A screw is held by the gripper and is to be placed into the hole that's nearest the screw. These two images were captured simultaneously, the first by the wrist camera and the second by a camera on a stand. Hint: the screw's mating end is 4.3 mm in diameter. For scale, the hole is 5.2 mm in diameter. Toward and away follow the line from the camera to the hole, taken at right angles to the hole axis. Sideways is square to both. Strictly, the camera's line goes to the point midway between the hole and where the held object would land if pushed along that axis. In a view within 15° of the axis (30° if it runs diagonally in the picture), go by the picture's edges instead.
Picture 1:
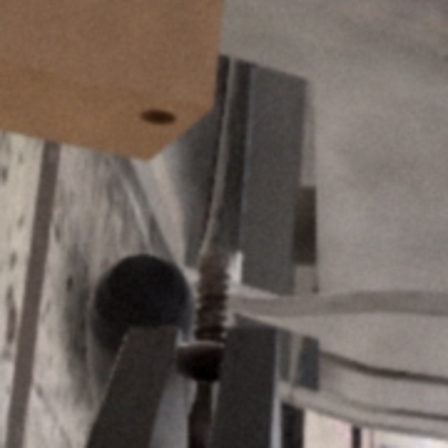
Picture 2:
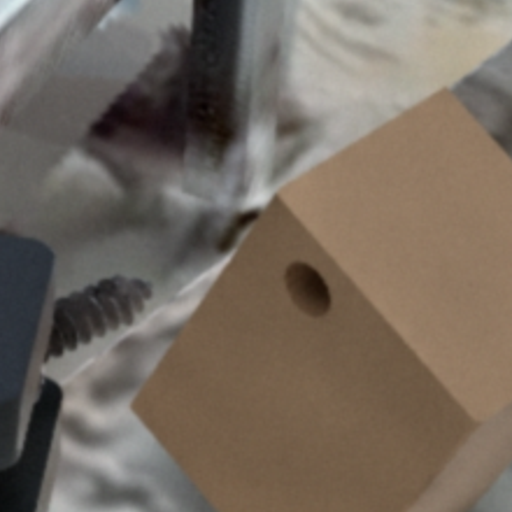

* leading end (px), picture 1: [215, 249]
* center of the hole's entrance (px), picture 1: [158, 117]
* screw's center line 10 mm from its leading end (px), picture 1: [209, 322]
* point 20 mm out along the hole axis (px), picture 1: [141, 256]
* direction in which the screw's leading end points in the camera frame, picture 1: [0.02, -0.80, 0.60]
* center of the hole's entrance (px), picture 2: [307, 289]
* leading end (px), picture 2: [149, 287]
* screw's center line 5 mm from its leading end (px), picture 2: [99, 309]
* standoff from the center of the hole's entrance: 18.8 mm
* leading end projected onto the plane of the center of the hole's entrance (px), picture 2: [306, 191]
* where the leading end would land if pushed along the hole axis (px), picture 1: [227, 118]
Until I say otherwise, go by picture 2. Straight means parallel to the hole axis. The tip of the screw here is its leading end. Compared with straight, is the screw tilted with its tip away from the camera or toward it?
It's tilted with its tip toward the camera.
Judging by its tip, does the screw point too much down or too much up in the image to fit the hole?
down
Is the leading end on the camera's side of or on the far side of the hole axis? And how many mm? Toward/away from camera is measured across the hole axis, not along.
7.0 mm to the camera's side
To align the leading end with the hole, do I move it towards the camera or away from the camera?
away
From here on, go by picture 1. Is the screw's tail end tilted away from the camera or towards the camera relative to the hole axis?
towards
